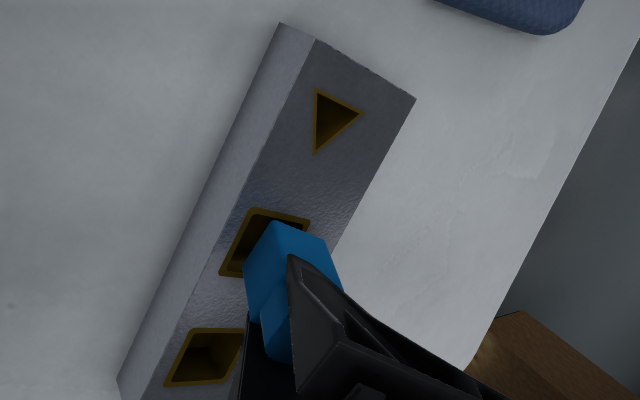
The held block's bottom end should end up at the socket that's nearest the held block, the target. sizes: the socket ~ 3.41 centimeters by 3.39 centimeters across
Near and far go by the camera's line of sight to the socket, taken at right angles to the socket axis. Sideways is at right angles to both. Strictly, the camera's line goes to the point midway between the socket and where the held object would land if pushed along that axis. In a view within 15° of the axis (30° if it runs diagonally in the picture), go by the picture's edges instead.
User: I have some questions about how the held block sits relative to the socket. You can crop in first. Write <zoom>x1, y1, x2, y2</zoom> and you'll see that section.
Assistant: <zoom>200, 150, 360, 310</zoom>
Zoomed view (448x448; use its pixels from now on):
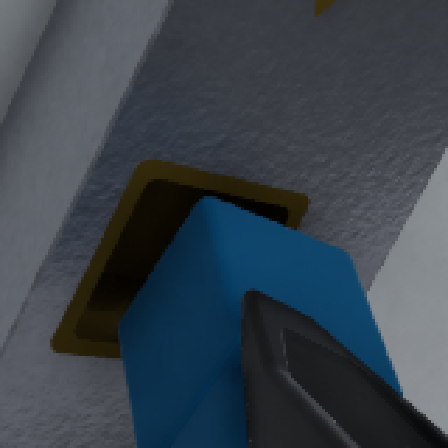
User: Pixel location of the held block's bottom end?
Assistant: [234, 291]
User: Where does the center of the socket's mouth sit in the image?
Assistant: [185, 271]
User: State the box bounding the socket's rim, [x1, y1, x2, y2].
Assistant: [69, 176, 293, 354]
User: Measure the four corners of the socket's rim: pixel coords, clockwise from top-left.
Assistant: [149, 176], [293, 208], [216, 354], [69, 337]
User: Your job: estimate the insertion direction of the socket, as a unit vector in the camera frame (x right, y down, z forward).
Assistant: [-0.53, -0.47, 0.71]
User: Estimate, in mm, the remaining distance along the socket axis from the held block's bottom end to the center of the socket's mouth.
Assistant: 10.6 mm
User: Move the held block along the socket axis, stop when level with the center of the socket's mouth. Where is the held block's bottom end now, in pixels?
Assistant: [208, 260]
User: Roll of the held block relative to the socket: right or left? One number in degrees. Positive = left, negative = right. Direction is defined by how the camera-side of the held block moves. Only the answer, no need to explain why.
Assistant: -2
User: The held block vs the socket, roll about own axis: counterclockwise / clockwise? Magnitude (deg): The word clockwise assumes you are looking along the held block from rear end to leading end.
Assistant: clockwise, 2°
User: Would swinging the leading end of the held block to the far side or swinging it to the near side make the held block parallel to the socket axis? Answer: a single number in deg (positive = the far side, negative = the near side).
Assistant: -11
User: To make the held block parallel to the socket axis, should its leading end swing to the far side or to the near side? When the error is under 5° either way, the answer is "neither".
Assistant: near side
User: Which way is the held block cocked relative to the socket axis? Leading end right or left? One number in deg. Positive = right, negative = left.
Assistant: 15
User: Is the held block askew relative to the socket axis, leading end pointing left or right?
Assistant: right
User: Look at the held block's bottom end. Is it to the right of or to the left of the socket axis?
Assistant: right
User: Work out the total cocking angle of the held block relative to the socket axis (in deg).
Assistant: 19°
